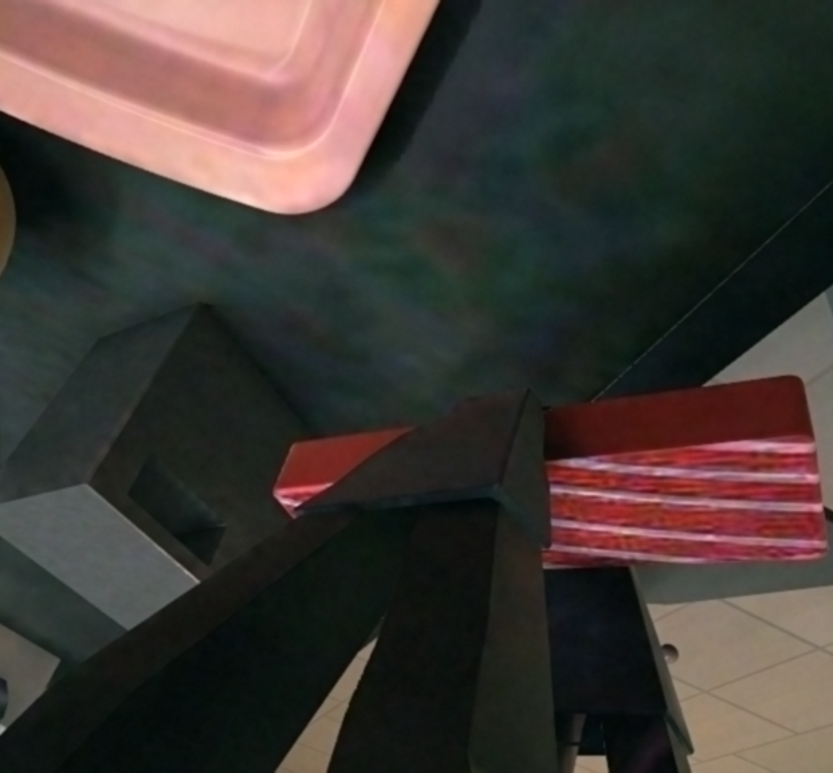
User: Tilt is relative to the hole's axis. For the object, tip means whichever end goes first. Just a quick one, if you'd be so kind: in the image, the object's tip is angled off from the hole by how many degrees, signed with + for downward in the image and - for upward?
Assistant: -4.2°

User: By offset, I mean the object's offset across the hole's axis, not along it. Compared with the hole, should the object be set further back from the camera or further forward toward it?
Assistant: Further back

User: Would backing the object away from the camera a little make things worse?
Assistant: No

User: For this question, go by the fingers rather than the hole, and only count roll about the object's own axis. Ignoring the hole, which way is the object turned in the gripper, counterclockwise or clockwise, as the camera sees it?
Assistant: It's turned counterclockwise in the gripper.

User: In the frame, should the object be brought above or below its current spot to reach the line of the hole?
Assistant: Above

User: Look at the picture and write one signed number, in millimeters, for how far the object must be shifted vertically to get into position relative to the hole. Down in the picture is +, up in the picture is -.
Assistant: -4.7 mm

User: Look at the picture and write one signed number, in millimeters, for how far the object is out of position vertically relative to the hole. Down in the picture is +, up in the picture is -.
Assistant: +4.7 mm
